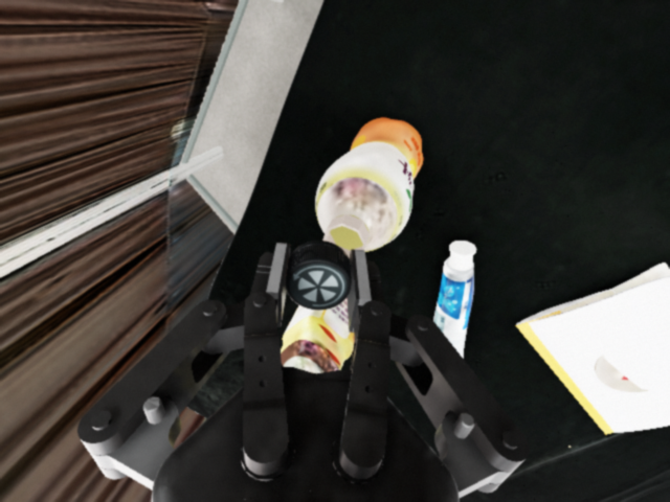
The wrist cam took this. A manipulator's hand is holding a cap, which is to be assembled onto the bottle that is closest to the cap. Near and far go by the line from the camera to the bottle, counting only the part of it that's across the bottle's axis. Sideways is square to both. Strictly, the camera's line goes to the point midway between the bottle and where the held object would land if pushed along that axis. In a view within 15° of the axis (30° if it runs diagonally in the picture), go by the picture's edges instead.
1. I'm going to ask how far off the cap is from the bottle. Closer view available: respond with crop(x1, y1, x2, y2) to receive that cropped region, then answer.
crop(280, 190, 410, 320)
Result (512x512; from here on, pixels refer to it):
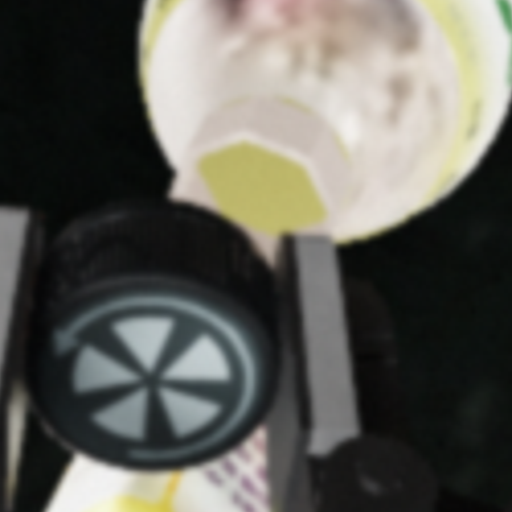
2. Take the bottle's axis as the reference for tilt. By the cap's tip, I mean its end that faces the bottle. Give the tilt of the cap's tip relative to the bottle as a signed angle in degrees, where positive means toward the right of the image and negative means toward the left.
-15°
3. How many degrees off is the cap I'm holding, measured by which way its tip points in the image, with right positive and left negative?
-15°
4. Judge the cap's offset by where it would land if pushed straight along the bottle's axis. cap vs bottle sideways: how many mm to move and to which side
6.1 mm, right
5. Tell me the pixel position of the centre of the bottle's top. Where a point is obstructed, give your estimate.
(251, 211)
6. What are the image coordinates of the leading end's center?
(155, 301)
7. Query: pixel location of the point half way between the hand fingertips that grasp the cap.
(154, 307)
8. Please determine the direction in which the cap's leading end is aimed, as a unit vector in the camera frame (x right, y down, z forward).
[-0.01, -0.55, 0.84]
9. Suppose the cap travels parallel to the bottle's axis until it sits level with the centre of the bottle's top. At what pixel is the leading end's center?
(212, 196)
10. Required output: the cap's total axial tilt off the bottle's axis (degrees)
15°
